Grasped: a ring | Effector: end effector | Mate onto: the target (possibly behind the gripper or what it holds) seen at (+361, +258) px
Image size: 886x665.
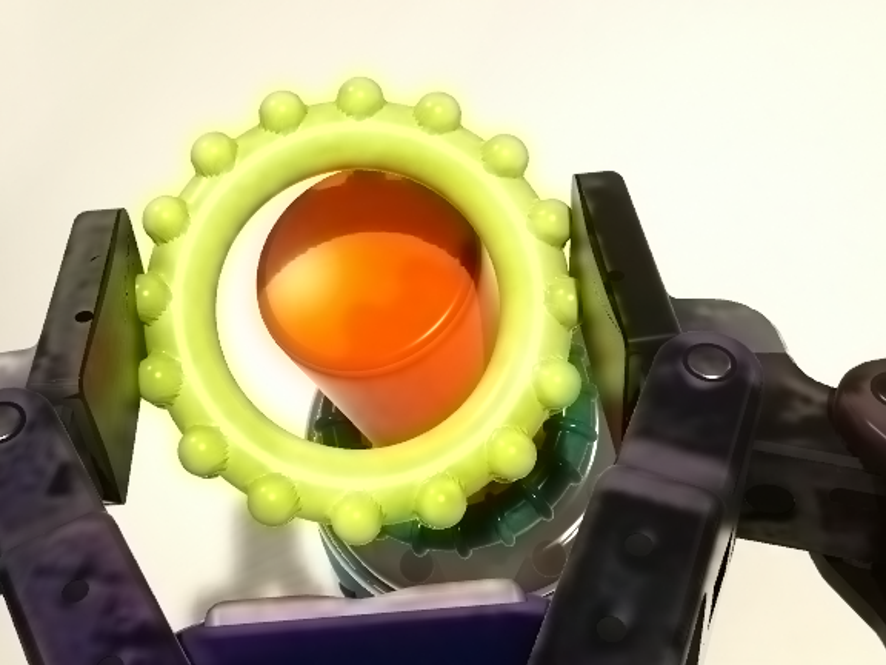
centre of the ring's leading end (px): (359, 313)
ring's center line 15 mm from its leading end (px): (357, 297)
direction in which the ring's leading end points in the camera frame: [0.01, 0.24, 0.97]
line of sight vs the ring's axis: 8°
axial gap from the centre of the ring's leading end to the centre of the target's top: 13.2 mm
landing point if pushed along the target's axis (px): (383, 345)

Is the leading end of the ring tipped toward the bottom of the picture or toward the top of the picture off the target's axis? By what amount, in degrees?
up, 16°

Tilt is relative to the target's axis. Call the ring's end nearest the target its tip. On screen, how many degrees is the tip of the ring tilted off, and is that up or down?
16°, up

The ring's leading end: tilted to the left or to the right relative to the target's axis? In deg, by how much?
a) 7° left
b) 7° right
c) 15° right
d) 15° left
d

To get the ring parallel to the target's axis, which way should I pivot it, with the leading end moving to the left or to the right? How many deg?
right, 15°

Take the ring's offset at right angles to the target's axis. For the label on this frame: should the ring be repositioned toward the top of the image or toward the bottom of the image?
Top

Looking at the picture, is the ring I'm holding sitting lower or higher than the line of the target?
lower
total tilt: 22°
